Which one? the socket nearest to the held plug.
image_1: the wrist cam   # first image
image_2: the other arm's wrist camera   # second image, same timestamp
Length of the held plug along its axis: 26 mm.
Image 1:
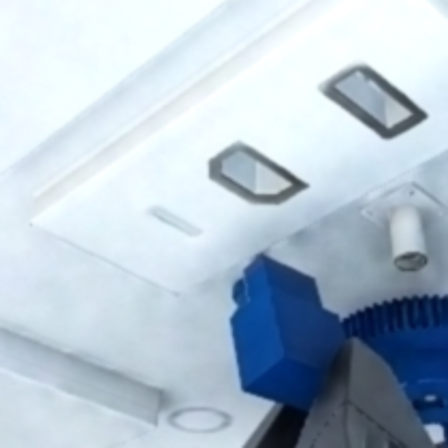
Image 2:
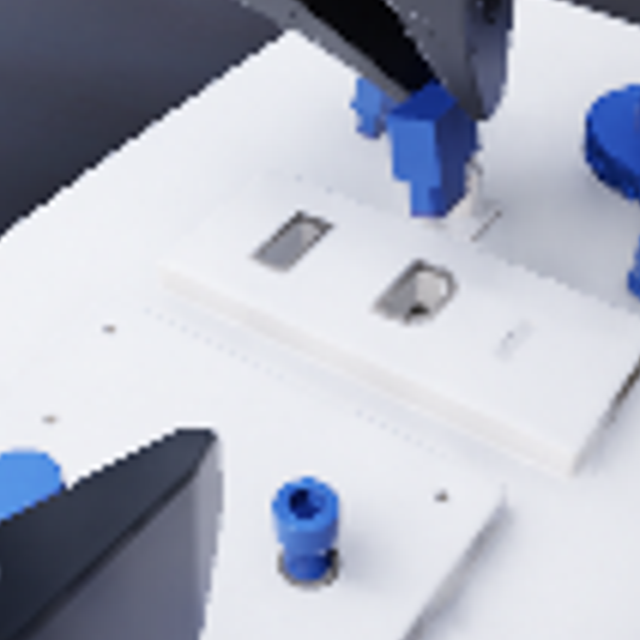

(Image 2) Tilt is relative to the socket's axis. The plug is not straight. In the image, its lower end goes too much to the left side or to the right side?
right
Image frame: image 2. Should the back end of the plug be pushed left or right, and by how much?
Right, 10°
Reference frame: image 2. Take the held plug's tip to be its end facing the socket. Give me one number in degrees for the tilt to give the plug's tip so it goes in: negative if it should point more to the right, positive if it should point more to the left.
+10°
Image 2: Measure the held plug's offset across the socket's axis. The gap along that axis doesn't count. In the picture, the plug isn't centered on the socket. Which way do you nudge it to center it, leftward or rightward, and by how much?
Leftward, 4.1 mm
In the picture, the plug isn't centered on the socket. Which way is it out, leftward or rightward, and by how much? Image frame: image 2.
Rightward, 4.1 mm
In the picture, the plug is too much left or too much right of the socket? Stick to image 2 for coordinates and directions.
Too much right
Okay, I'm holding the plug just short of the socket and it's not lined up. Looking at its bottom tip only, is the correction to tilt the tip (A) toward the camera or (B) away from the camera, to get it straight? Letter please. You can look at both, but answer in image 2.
B
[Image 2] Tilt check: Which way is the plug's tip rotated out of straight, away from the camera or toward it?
The tip is rotated 9° toward the camera.
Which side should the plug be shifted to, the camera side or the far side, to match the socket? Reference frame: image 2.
The camera side, 7.5 mm.
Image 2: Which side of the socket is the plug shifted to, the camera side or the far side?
The far side, 7.5 mm.
